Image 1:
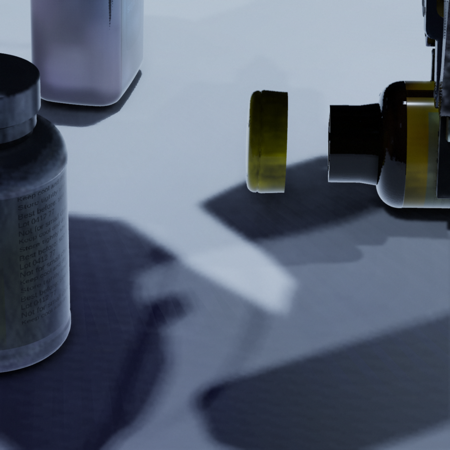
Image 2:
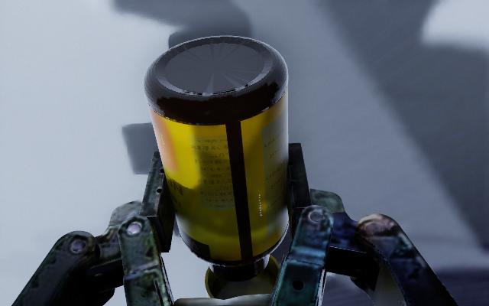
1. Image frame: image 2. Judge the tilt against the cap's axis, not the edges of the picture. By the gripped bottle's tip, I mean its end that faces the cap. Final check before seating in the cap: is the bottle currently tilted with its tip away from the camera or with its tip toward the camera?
It is tilted with its tip 2° away from the camera.

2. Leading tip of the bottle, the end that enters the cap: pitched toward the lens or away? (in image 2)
Away

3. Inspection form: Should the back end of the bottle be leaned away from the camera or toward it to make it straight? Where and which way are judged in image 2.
The back end should be leaned 2° away from the camera.

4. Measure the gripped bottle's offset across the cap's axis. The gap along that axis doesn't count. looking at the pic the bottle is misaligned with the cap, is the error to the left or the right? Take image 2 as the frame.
to the left

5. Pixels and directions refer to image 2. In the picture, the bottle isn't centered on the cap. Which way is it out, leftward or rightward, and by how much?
Leftward, 0.8 mm
